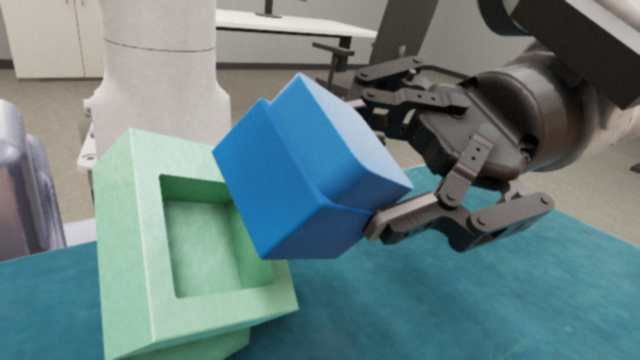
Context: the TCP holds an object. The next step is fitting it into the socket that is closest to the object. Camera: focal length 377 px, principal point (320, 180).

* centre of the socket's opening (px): (221, 232)
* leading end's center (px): (277, 207)
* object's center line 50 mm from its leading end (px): (344, 146)
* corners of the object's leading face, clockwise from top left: (210, 150), (289, 173), (337, 259), (259, 260)
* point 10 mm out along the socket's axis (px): (231, 226)
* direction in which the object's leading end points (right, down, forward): [-0.70, 0.63, 0.34]
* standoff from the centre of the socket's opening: 39.3 mm
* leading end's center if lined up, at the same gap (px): (265, 206)
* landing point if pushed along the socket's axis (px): (232, 233)

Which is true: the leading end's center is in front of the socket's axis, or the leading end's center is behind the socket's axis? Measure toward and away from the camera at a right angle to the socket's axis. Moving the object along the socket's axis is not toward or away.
behind

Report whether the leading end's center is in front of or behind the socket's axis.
behind

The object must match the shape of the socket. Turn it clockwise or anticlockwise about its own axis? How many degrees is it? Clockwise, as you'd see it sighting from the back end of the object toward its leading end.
0°

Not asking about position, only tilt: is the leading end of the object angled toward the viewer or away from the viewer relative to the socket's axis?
toward

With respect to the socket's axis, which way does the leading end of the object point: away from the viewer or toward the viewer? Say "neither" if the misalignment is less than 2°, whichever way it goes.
toward

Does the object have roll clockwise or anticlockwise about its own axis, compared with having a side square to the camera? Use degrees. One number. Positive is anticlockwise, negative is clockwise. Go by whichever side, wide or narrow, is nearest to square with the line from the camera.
-31

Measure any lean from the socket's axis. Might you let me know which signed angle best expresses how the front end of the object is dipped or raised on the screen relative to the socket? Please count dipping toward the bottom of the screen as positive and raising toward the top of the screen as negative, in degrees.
+11°

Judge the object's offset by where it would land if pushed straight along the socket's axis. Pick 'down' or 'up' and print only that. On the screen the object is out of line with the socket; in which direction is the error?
down

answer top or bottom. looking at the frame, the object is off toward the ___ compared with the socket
bottom
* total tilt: 16°
